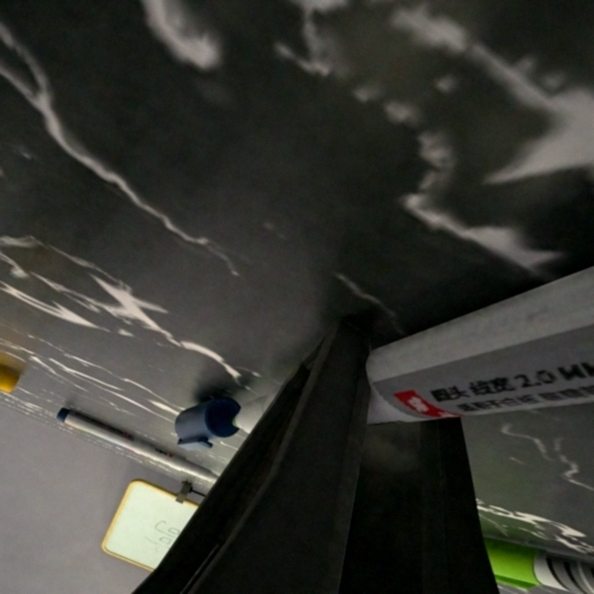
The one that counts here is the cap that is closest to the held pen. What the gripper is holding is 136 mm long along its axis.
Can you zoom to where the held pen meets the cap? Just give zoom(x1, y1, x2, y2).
zoom(190, 370, 290, 470)
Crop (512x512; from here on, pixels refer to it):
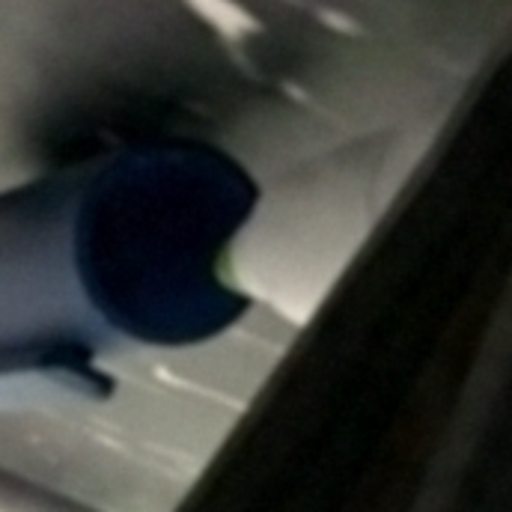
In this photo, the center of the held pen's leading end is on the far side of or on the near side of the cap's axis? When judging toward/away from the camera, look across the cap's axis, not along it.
far side
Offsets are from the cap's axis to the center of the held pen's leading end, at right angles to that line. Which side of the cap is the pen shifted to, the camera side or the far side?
The far side, 1.8 mm.
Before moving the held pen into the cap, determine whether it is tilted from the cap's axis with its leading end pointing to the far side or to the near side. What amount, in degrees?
far side, 0.6 degrees
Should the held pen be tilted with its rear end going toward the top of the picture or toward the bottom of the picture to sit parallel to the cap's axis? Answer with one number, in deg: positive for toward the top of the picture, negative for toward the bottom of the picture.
-0.4
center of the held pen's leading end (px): [227, 267]
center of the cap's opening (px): [175, 240]
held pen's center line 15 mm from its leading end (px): [318, 245]
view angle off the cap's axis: 16.2 degrees
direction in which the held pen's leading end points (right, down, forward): [-0.39, 0.29, 0.87]
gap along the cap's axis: 2.2 mm
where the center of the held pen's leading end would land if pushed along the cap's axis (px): [215, 269]
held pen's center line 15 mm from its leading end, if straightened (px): [321, 246]
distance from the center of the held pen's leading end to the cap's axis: 2.6 mm
